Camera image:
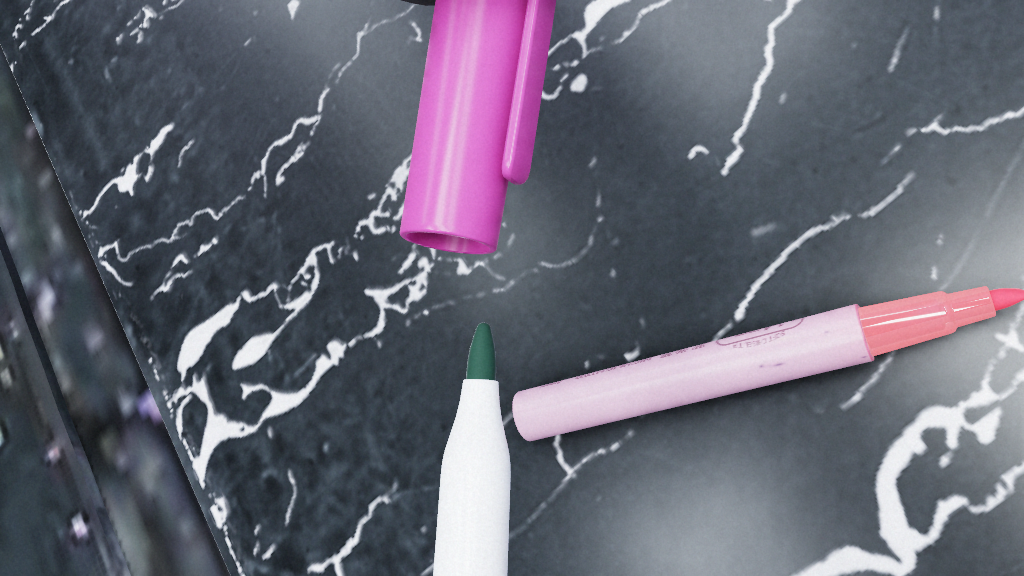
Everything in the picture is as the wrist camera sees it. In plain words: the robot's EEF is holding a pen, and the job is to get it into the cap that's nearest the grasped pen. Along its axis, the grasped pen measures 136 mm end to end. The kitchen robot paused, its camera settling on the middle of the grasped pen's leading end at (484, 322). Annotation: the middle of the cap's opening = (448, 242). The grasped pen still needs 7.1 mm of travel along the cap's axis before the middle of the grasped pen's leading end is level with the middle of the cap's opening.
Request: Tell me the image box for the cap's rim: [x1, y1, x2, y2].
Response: [406, 232, 489, 252]

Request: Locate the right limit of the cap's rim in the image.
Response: (490, 249)

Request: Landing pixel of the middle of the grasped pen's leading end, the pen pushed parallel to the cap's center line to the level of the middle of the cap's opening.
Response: (493, 263)

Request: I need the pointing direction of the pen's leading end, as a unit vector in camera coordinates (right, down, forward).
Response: [0.05, -0.99, 0.16]

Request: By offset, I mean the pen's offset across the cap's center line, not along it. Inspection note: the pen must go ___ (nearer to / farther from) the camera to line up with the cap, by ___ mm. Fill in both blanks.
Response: Nearer to, 9 mm

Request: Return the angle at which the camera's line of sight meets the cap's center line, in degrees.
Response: 80°

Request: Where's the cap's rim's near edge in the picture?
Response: (448, 234)

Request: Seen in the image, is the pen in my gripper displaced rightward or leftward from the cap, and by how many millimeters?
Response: Rightward, 5 mm

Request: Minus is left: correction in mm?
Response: -5 mm

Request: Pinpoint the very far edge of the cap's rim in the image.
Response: (448, 250)

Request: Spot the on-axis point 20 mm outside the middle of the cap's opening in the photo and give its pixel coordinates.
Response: (419, 425)

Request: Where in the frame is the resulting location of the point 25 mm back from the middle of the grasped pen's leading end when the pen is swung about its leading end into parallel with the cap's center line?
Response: (451, 537)
